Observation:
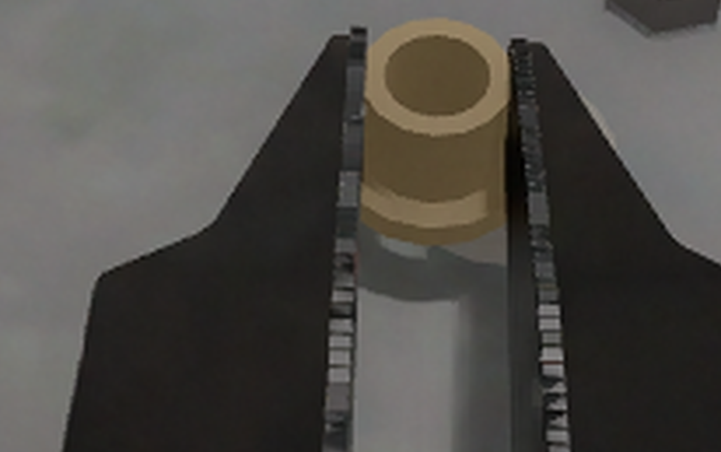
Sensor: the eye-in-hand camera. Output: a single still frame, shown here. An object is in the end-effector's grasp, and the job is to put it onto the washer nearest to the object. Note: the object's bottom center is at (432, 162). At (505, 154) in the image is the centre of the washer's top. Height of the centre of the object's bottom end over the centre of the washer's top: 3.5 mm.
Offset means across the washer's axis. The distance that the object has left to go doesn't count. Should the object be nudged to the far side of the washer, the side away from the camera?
Yes

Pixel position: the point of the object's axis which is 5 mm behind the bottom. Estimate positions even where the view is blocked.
(435, 114)

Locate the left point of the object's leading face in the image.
(329, 152)

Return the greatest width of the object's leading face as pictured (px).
203

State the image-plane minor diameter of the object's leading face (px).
160

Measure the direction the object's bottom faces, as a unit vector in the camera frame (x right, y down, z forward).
[-0.06, 0.71, 0.70]

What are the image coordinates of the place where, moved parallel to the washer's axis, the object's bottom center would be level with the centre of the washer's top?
(430, 193)

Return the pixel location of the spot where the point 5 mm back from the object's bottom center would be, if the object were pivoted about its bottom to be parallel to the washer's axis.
(436, 115)

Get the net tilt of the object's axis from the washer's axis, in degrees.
1.3
